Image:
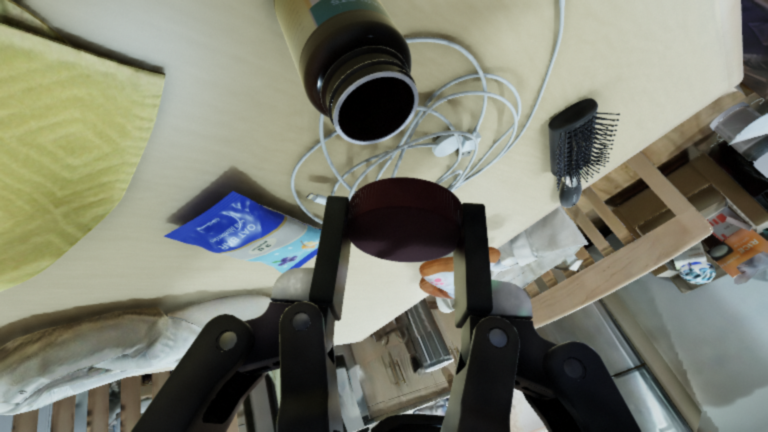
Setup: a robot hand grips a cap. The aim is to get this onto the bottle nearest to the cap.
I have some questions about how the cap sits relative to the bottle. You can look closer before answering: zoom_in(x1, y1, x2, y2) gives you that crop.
zoom_in(270, 70, 540, 340)
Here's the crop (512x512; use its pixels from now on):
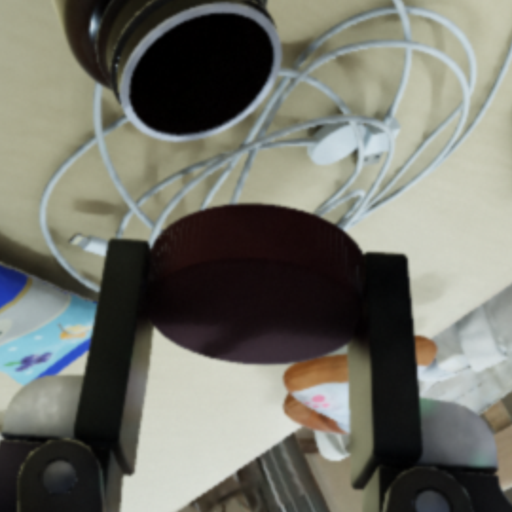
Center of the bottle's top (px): [203, 79]
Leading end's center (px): [256, 270]
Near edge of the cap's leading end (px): [229, 203]
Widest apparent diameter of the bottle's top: 174 px
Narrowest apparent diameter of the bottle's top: 123 px
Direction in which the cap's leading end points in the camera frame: [0.08, -0.84, 0.53]
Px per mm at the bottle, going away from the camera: 3.5
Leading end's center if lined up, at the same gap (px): [278, 229]
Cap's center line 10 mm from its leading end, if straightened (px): [276, 313]
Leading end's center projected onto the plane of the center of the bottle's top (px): [188, 124]

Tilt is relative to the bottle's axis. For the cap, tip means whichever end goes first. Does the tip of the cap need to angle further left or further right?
Further left

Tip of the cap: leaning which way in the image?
Right

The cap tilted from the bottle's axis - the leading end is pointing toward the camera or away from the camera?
Away

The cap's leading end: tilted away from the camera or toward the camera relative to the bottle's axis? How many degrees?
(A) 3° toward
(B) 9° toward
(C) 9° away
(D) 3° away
C

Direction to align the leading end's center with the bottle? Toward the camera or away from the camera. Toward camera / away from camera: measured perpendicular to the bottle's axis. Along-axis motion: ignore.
Toward

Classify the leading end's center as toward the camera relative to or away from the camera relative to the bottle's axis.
Away
